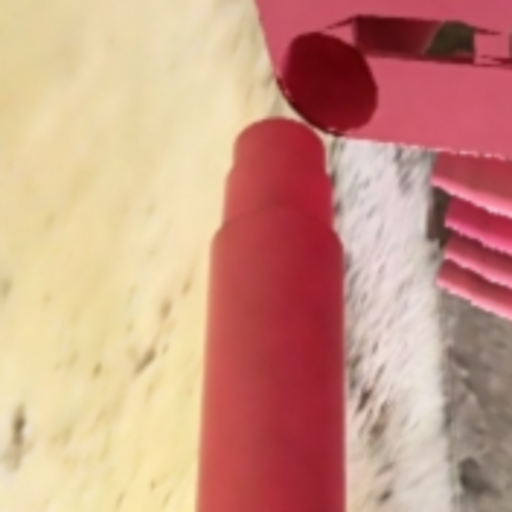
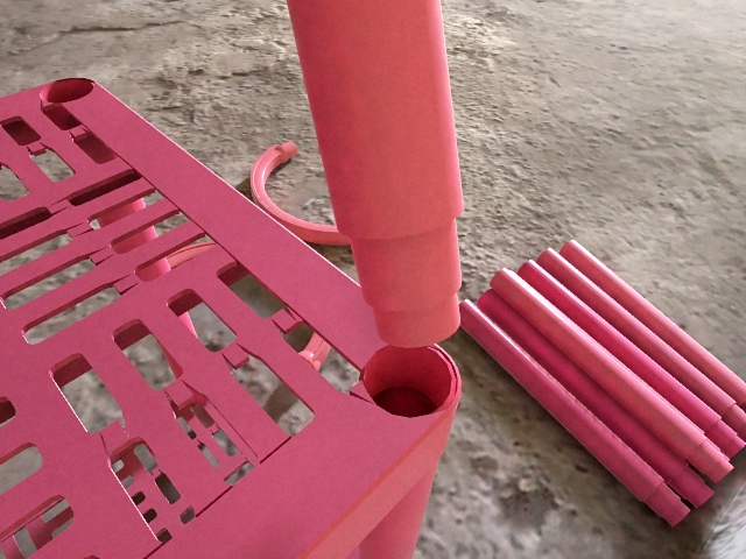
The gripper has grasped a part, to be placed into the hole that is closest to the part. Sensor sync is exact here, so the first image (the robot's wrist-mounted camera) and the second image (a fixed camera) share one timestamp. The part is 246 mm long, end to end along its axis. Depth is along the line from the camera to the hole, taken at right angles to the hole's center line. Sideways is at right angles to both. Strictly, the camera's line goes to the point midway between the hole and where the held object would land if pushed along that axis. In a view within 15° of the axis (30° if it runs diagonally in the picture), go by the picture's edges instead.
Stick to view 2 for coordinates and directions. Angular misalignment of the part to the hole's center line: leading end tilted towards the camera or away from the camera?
Towards
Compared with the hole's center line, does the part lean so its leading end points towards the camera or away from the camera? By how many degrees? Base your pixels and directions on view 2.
21° towards
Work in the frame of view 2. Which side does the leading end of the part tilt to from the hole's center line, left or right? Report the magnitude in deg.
15° right
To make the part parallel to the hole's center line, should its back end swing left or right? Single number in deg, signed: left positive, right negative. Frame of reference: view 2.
-15
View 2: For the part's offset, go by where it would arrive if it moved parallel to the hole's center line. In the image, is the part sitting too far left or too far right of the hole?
Right
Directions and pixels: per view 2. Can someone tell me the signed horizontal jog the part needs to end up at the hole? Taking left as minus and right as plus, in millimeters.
-0.7 mm
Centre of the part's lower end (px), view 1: (279, 155)
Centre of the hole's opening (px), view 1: (329, 83)
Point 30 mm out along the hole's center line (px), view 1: (260, 184)
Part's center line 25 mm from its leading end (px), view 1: (276, 258)
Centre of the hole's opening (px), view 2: (407, 377)
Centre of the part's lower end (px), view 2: (418, 324)
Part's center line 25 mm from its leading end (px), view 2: (399, 213)
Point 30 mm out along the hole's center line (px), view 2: (418, 297)
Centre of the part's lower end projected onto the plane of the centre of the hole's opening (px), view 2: (410, 377)
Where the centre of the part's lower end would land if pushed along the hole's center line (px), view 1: (327, 85)
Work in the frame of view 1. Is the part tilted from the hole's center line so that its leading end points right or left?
Left
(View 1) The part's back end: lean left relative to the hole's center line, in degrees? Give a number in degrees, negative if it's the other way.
-23
